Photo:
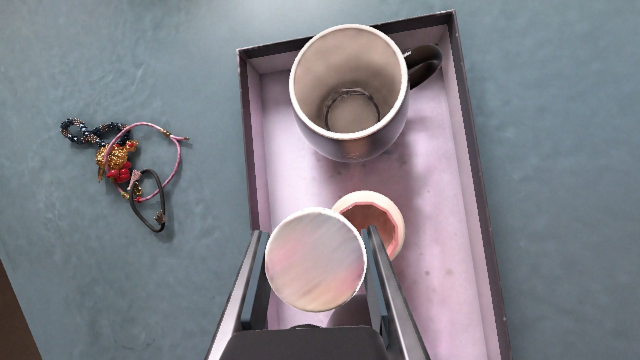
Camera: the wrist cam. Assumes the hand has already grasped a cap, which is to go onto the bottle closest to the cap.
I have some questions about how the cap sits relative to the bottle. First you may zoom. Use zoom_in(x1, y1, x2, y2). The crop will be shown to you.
zoom_in(200, 130, 430, 360)
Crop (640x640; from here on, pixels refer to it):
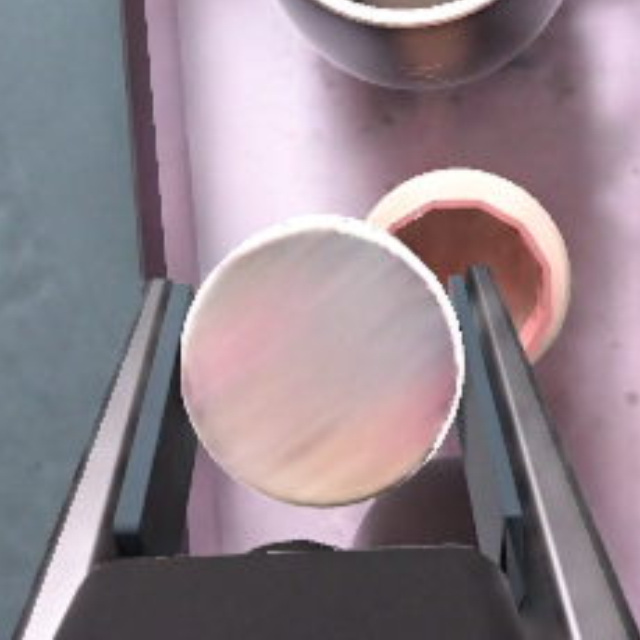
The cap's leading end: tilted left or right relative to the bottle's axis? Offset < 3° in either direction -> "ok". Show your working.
Leading end at (323, 338)
10 mm back along its center line: (322, 351)
If it were straight, that would be at (312, 349)
The difference has a component of 10.0 px right
At about 6.4 px/mm, that's 10.0 / 6.4 = 1.6 mm
Its back end leans asin(1.6 / 10) = 9° that way, so its leading end points left
Answer: Left
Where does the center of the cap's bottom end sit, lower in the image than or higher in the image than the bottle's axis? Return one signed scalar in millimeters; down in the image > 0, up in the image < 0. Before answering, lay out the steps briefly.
Leading end at (323, 338), bottle at (458, 291)
Gap along the axis ≈ 20.4 mm
Pushed straight on, it lands at (341, 319)
Its miss has a component of 30.3 px down in the image
Scale that way ≈ 5.33 px/mm
Offset = 30.3 / 5.33 = 5.7 mm
Answer: 5.7
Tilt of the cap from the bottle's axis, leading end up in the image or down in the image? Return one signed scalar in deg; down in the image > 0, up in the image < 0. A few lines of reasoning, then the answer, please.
Leading end at (323, 338)
10 mm back along its center line: (322, 351)
If it were straight, that would be at (312, 349)
The difference has a component of 1.4 px down in the image
At about 6.61 px/mm, that's 1.4 / 6.61 = 0.2 mm
Its back end leans asin(0.2 / 10) = 1° that way, so its leading end points up in the image
Answer: -1
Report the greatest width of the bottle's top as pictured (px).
190 px
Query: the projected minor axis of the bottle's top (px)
183 px
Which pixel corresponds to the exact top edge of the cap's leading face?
(323, 214)
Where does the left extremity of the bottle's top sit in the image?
(365, 289)
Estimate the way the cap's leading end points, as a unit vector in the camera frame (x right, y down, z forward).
[0.00, 0.05, 1.00]
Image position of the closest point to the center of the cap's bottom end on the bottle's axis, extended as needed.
(457, 306)
